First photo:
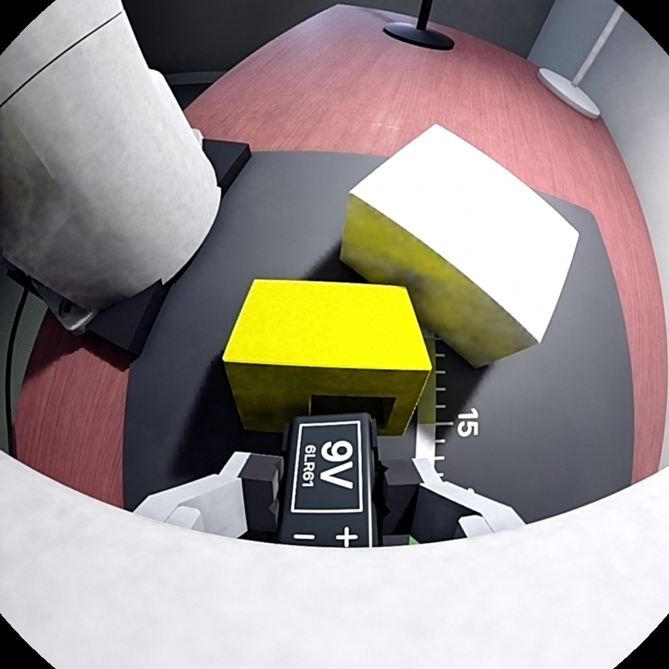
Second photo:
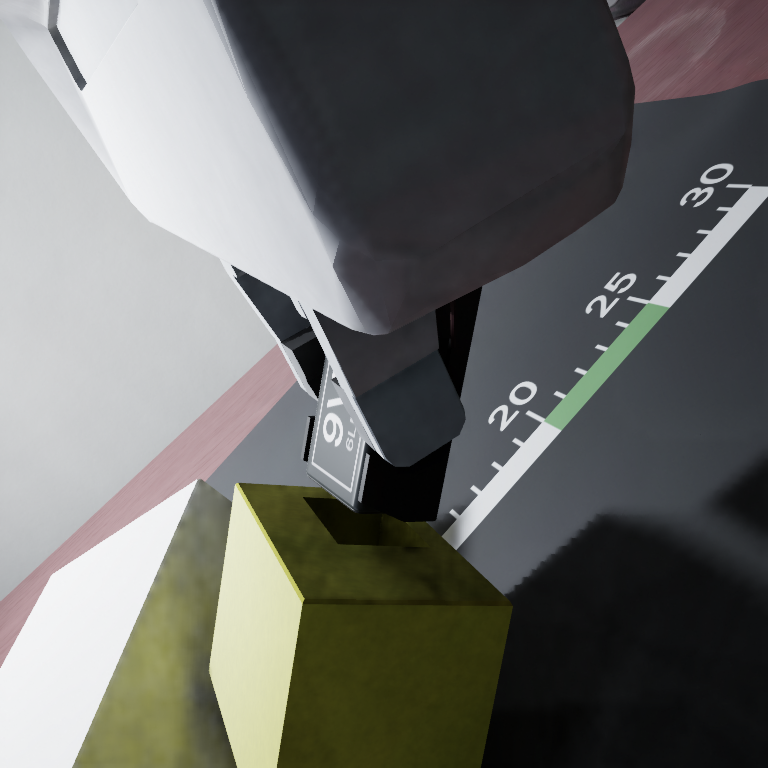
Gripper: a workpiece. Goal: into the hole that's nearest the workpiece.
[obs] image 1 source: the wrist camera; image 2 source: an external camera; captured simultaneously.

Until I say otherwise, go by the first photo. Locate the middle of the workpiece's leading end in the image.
(334, 426)
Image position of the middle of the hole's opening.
(350, 413)
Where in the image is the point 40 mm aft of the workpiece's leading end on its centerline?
(331, 540)
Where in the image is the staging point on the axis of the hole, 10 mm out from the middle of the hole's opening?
(351, 437)
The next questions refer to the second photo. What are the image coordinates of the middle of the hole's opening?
(363, 520)
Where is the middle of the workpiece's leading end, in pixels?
(365, 498)
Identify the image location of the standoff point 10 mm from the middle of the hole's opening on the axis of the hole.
(370, 479)
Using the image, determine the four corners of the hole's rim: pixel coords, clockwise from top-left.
(302, 496), (385, 501), (431, 547), (338, 544)
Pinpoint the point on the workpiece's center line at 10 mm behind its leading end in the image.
(373, 455)
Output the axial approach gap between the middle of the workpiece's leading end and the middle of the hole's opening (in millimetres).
7 mm
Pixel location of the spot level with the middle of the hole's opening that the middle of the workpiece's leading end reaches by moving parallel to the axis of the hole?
(360, 529)
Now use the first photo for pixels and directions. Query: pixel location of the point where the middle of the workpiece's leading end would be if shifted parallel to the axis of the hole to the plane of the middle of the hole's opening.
(334, 409)
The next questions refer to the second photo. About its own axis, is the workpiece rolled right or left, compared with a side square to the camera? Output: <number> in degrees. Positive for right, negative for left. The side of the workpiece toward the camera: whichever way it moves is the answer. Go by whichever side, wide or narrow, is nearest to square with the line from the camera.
33
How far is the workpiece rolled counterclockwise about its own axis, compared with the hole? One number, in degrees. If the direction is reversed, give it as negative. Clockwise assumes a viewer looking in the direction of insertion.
11
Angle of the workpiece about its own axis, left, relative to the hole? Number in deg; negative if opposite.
-11
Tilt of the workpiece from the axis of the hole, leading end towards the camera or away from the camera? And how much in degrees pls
Away, 1 degree
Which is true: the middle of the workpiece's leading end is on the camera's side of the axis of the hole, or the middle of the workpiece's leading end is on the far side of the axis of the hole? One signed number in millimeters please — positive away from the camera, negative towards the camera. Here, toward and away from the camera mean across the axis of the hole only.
-7
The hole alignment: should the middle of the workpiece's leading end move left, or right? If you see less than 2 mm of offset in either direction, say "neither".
neither
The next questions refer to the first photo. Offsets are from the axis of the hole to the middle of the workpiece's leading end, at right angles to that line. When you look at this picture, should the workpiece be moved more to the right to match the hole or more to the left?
right
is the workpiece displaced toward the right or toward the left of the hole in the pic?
toward the left
